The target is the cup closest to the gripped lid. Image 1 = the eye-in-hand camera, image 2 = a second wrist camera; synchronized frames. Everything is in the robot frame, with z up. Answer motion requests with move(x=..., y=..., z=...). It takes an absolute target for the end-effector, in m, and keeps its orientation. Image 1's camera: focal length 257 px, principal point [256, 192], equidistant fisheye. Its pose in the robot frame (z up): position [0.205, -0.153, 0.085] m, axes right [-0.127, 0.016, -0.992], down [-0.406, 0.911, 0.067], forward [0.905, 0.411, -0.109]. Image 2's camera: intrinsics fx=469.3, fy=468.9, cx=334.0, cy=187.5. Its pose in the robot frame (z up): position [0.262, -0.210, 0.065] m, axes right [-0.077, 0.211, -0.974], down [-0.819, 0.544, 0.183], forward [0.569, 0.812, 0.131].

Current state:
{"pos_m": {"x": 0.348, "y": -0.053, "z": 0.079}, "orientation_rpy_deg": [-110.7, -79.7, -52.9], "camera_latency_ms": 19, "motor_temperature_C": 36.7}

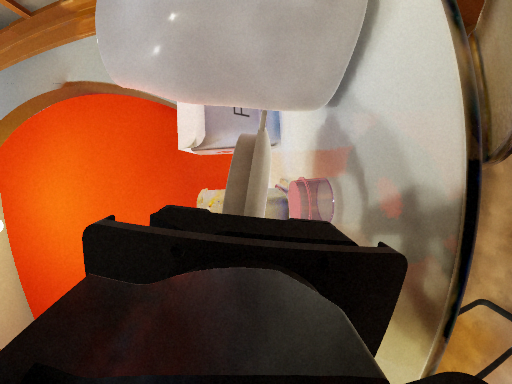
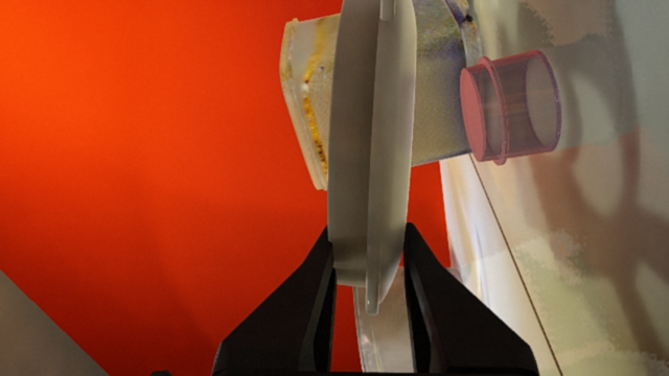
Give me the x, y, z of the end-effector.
{"x": 0.348, "y": -0.053, "z": 0.079}
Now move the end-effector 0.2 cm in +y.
move(x=0.348, y=-0.051, z=0.079)
